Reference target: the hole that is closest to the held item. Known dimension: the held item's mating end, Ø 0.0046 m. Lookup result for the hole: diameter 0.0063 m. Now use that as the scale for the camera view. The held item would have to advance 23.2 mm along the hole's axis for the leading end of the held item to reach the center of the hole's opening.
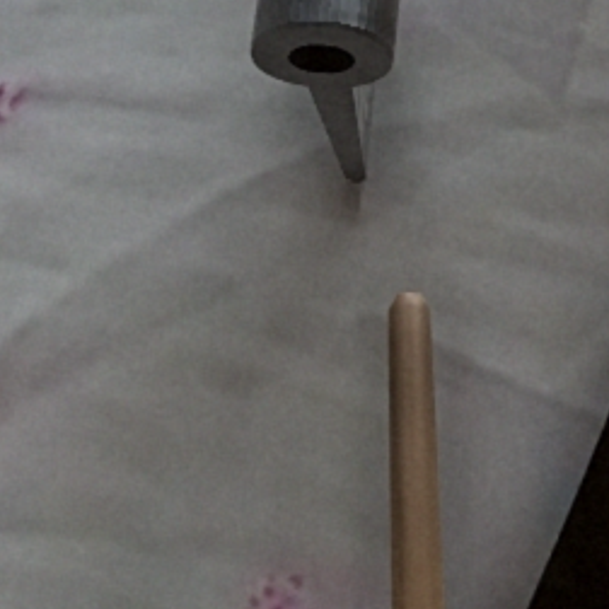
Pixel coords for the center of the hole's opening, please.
(321, 59)

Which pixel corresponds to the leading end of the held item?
(408, 295)

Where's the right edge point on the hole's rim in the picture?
(355, 61)

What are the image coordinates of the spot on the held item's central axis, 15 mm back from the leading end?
(413, 453)

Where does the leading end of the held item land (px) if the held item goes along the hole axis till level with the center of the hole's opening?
(426, 75)

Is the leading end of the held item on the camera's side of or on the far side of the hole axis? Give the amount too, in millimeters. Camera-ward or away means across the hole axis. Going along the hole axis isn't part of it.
Far side, 2 mm

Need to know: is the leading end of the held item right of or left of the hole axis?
Right

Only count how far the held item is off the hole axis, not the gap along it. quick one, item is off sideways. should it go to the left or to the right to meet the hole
to the left

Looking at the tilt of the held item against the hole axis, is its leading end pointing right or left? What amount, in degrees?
Left, 6°

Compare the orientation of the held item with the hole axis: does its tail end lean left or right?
Right

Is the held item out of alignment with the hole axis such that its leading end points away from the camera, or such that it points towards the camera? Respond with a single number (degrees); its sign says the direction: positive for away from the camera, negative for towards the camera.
-1
